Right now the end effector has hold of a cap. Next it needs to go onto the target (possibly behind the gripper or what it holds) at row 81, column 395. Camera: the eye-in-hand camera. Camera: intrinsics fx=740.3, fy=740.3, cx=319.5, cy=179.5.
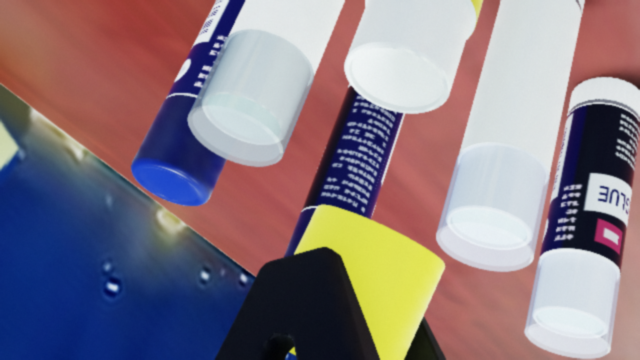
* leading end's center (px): (380, 236)
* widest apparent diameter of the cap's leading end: 141 px
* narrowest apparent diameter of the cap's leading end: 21 px
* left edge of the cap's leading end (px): (317, 206)
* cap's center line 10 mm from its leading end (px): (356, 287)
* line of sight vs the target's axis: 54°
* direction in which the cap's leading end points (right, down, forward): [0.43, -0.88, 0.18]
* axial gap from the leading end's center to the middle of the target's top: 35.4 mm
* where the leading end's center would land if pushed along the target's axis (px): (428, 83)
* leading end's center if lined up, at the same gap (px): (345, 230)
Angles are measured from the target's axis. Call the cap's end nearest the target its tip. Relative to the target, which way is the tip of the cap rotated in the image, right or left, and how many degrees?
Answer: Right, 7 degrees
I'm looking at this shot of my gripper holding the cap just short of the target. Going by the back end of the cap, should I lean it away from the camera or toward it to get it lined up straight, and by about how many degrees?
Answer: Toward the camera, 16°
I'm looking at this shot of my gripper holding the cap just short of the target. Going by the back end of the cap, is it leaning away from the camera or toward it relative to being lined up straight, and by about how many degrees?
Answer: Away from the camera, 16°
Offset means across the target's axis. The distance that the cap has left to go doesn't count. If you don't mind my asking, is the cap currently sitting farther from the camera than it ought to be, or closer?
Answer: closer
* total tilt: 18°
